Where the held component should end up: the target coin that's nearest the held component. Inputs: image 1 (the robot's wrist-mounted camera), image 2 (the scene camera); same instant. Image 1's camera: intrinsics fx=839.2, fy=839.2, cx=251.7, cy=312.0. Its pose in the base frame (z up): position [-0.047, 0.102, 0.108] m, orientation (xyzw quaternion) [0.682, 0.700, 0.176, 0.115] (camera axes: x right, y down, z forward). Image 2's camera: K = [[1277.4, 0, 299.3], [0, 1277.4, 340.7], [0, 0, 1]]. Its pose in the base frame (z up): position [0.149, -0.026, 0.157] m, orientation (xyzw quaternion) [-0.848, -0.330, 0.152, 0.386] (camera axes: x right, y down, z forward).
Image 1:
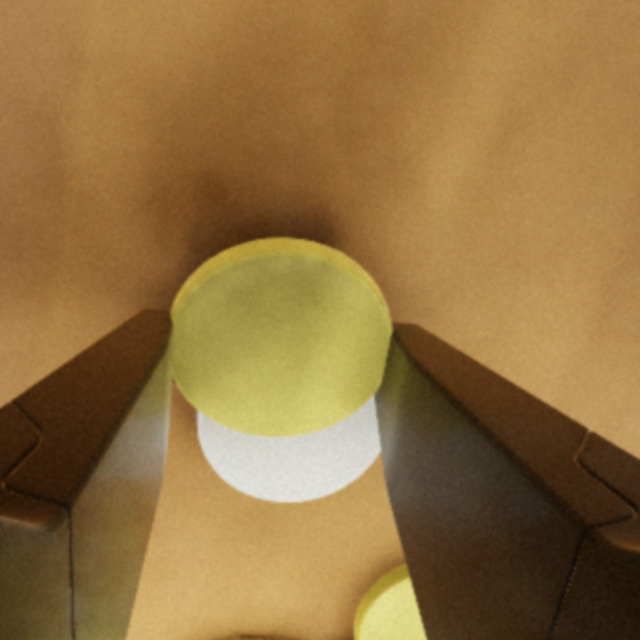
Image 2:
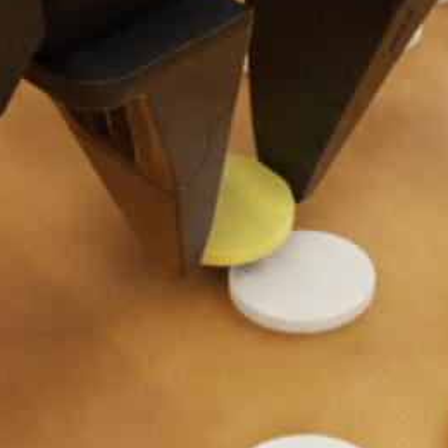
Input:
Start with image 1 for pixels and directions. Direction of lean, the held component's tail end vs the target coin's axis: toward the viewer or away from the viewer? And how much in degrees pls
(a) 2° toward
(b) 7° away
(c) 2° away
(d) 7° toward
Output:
b
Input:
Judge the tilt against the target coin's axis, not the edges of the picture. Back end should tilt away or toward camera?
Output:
toward
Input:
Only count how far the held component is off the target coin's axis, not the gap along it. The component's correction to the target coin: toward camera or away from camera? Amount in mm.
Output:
Away from camera, 18.1 mm.
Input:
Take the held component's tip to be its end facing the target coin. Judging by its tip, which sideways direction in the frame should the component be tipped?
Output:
Left
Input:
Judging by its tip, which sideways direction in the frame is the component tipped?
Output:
Right
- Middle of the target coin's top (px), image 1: (295, 423)
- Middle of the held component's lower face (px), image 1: (278, 335)
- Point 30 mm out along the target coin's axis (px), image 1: (328, 563)
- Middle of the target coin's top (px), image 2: (301, 272)
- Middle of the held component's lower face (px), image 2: (220, 214)
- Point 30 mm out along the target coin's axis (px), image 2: (301, 139)
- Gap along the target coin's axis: 7.4 mm
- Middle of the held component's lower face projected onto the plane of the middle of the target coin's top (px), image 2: (222, 245)
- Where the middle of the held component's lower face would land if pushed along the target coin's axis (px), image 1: (272, 311)
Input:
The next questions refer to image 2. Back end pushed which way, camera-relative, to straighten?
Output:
Away from the camera.
